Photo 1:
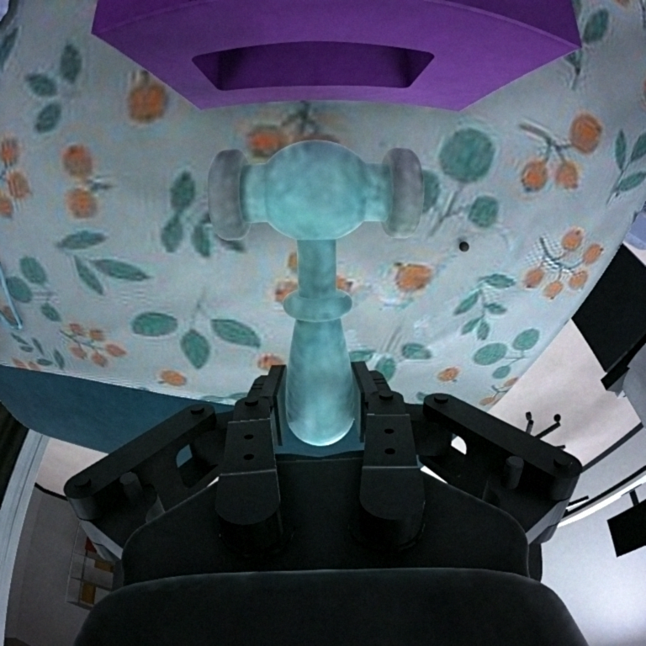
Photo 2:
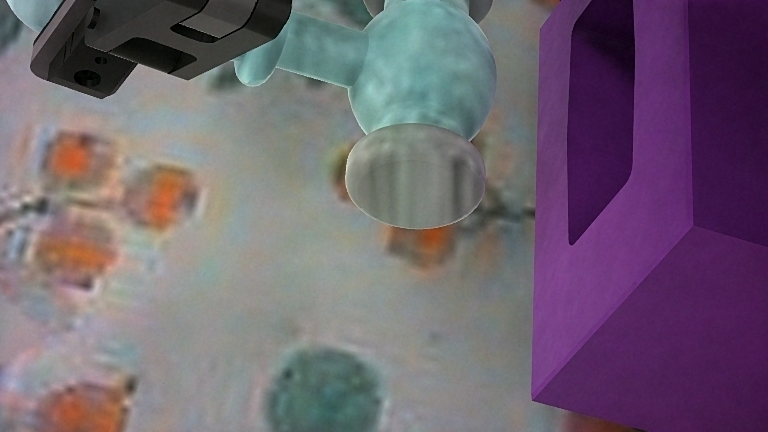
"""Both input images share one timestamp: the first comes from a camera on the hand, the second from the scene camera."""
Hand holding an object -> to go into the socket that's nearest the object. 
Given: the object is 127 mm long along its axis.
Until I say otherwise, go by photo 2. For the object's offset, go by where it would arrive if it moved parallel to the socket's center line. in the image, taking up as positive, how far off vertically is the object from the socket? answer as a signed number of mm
-8.8 mm

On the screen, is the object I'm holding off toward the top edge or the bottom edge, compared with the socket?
bottom

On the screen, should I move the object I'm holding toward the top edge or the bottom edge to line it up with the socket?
top

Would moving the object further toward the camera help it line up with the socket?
Yes

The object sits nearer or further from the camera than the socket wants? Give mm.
Further, 9.6 mm.
